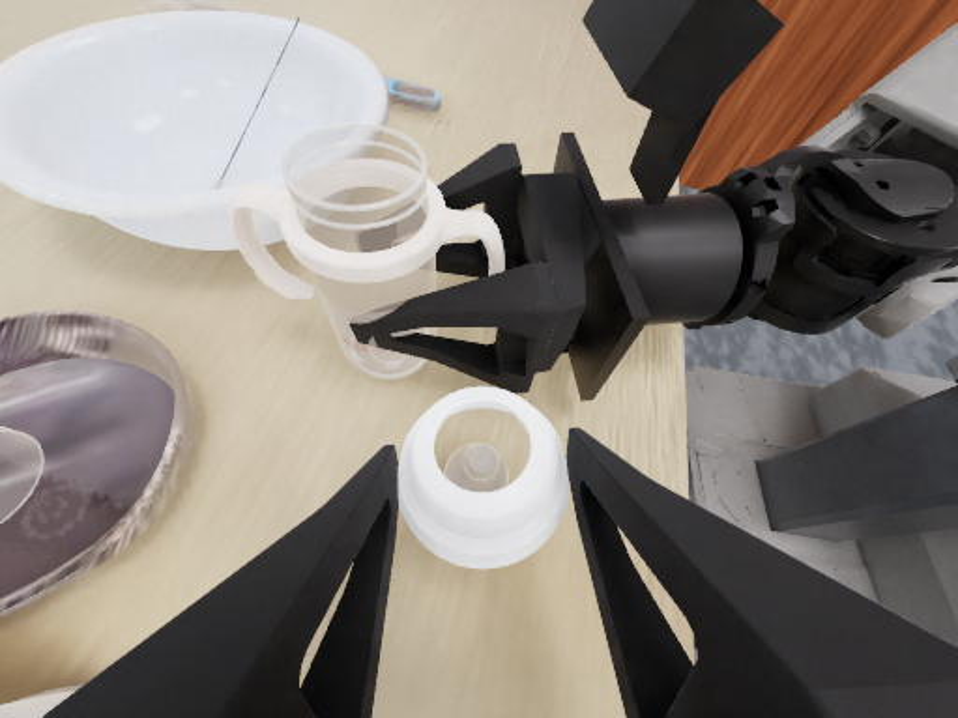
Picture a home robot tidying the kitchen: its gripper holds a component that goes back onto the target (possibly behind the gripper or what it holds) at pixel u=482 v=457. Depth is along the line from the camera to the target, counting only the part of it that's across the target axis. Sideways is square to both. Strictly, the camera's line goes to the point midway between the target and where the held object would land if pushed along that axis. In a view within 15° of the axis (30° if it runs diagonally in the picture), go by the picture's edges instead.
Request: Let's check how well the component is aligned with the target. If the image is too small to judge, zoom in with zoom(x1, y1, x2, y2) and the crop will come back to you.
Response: zoom(360, 330, 600, 570)
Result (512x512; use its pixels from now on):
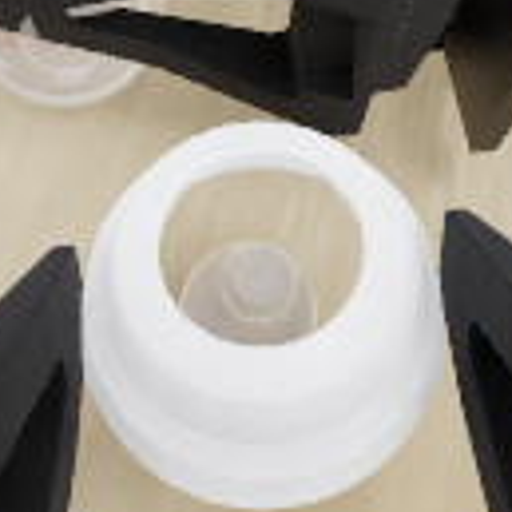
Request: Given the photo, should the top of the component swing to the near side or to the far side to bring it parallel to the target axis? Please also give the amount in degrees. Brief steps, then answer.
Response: Lower end at (261, 308)
20 mm back along its center line: (260, 253)
If it were straight, that would be at (277, 268)
The difference has a component of 8.1 px to the far side
At about 7.84 px/mm, that's 8.1 / 7.84 = 1.0 mm
Its top leans asin(1.0 / 20) = 3° that way, so its lower end points to the near side
Answer: Near side, 3°
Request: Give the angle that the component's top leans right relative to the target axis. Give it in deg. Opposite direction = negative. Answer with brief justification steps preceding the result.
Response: Lower end at (261, 308)
20 mm back along its center line: (260, 253)
If it were straight, that would be at (277, 268)
The difference has a component of 21.2 px left
At about 8.09 px/mm, that's 21.2 / 8.09 = 2.6 mm
Its top leans asin(2.6 / 20) = 7° that way, so its lower end points right
Answer: -7
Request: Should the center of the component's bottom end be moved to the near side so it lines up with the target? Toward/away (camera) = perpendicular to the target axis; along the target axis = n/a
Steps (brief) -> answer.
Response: Lower end at (261, 308), target at (261, 272)
Gap along the axis ≈ 6.6 mm
Pushed straight on, it lands at (257, 319)
Its miss has a component of 44.8 px to the near side
Scale that way ≈ 6.47 px/mm
Offset = 44.8 / 6.47 = 6.9 mm
Answer: No
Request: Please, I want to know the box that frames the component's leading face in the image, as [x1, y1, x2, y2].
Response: [84, 153, 440, 510]
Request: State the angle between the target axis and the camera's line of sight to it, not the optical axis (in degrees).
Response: 17°
